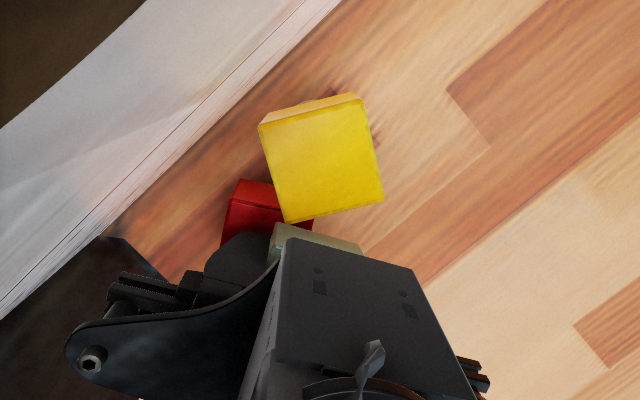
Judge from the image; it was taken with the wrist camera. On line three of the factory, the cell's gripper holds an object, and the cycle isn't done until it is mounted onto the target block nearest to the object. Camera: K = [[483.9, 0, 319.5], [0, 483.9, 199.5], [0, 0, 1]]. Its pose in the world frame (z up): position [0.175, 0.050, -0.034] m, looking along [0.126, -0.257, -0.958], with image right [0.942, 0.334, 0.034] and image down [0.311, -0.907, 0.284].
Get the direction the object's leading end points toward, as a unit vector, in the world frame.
[0.01, -0.10, -0.99]

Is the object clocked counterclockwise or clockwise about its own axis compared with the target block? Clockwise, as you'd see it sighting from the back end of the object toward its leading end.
Clockwise

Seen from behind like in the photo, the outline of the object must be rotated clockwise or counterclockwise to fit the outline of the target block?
counterclockwise

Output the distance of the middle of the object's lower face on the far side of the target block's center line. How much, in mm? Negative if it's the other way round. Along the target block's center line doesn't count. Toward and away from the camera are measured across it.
5

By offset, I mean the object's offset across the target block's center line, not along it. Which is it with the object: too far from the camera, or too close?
Too far from the camera, 5 mm.

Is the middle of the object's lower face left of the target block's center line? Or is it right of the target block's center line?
Right

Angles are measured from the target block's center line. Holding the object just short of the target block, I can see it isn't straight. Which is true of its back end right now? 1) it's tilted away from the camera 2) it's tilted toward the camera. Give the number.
2

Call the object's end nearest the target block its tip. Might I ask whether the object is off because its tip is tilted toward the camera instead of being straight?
No

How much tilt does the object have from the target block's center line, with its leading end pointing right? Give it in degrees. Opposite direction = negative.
-1

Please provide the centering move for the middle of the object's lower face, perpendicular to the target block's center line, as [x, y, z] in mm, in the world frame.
[-15.8, 1.1, 0.0]

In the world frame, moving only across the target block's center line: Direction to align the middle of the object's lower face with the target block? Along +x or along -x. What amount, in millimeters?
16 mm -x
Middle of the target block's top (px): x=263, y=246
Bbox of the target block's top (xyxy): [213, 197, 315, 292]
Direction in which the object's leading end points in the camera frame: [-0.06, -0.19, 0.98]
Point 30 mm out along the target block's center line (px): x=255, y=285
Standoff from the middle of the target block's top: 8 mm
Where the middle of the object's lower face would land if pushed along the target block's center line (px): x=305, y=262
